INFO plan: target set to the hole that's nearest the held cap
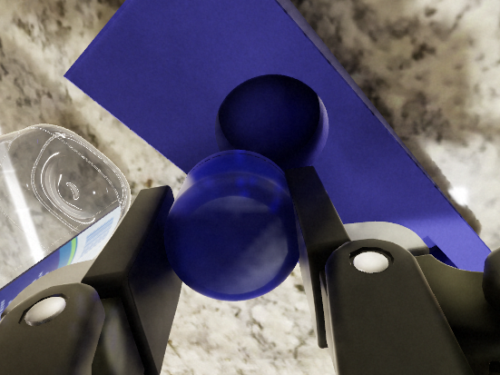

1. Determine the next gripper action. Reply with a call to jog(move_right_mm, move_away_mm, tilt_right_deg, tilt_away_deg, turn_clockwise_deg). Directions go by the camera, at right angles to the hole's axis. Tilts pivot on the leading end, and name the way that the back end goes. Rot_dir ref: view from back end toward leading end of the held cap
jog(10.5, -15.5, 0, 11, 0)

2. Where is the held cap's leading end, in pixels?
(237, 205)

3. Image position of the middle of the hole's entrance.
(272, 131)

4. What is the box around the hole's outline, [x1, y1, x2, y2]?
[214, 74, 328, 180]

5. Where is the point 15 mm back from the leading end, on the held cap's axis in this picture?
(235, 230)

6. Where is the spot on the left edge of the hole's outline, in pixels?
(215, 133)

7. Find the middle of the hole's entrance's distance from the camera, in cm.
10.1 cm

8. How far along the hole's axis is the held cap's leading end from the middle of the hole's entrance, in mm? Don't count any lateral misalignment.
12.6 mm

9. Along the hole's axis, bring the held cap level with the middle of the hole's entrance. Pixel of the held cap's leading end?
(238, 181)

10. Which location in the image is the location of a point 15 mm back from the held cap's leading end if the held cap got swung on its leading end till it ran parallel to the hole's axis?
(235, 242)

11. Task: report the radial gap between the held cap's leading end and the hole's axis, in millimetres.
18.7
